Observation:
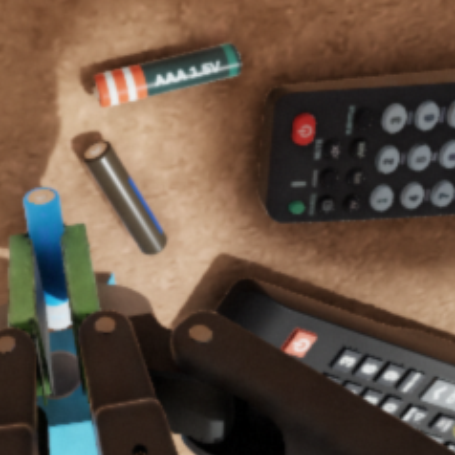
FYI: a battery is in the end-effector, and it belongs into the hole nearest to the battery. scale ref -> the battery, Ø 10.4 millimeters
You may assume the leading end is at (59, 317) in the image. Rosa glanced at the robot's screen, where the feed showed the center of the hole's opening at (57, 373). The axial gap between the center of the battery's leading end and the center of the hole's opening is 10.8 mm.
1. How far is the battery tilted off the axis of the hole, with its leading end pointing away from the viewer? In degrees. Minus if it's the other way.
-1.5
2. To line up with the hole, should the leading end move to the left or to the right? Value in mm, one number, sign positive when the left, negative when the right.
4
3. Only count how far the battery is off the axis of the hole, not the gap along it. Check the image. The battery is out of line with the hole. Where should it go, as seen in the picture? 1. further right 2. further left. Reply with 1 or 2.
2
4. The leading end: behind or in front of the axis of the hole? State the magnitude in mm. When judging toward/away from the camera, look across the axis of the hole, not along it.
Behind, 10 mm
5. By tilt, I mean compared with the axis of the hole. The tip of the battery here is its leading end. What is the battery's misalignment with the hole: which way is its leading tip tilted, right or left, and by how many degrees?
Left, 3.9 degrees
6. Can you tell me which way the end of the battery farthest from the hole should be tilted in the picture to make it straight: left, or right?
Left
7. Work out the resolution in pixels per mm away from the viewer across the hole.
3.0
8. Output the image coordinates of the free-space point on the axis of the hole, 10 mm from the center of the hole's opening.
(51, 349)
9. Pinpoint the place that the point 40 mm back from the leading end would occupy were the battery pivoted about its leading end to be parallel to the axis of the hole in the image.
(33, 210)
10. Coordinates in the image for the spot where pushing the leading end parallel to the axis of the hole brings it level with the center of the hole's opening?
(65, 342)
